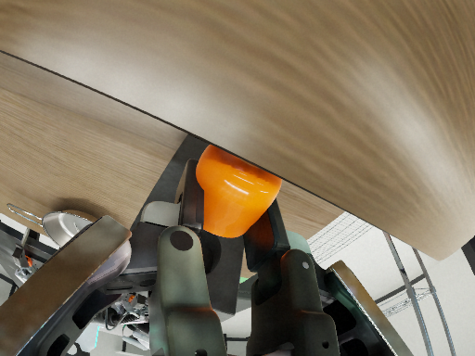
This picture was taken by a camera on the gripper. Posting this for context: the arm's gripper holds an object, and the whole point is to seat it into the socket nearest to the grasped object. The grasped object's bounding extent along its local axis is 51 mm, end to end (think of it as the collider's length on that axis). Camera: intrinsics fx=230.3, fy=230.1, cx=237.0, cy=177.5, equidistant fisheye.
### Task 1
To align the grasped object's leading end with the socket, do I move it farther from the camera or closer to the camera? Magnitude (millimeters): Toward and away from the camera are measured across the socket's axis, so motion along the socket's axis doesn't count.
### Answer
Closer, 2.0 mm
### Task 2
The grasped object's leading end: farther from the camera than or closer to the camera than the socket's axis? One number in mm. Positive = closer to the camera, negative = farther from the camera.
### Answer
-2.0
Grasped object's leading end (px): (217, 209)
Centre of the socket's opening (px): (190, 245)
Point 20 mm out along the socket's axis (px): (202, 226)
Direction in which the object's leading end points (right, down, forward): [-0.42, 0.68, 0.60]
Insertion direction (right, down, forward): [-0.43, 0.68, 0.59]
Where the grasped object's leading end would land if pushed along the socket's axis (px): (195, 244)
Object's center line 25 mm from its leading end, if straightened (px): (242, 170)
